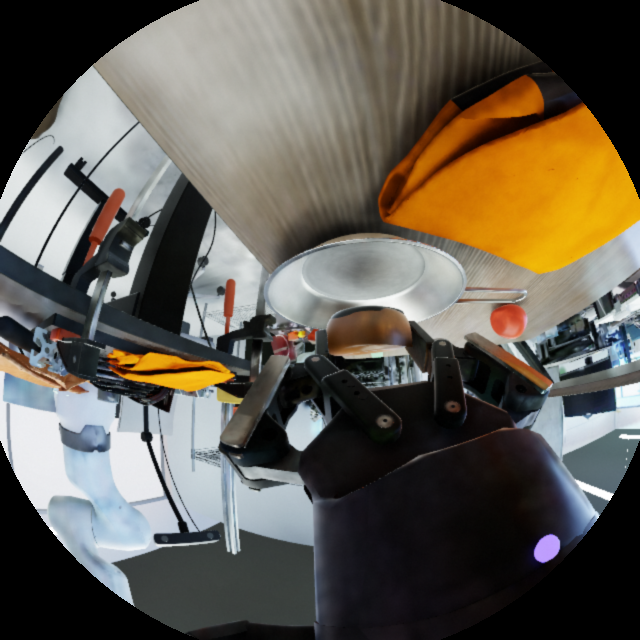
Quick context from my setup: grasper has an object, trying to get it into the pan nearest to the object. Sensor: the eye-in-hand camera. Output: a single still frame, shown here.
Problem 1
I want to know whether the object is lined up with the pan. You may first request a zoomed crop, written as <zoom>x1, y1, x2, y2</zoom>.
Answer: <zoom>230, 140, 580, 490</zoom>
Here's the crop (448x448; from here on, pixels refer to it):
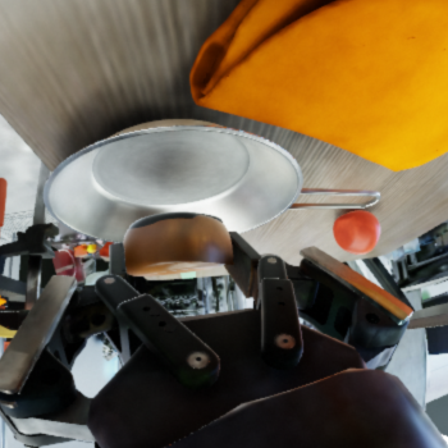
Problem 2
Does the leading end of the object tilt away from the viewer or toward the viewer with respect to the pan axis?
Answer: toward
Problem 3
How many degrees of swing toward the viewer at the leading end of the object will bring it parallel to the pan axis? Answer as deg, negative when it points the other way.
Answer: -7.9
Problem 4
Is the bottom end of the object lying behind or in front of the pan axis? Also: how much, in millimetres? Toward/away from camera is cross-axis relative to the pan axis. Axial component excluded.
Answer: behind, 9.5 mm
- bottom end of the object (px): (175, 220)
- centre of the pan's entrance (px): (174, 208)
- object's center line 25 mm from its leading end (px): (179, 265)
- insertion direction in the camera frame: [0.00, -0.94, 0.34]
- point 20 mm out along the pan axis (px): (177, 244)
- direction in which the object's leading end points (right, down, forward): [-0.05, -0.98, 0.21]
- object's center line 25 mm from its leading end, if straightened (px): (178, 264)
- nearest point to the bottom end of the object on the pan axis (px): (175, 213)
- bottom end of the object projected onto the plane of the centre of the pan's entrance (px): (174, 214)
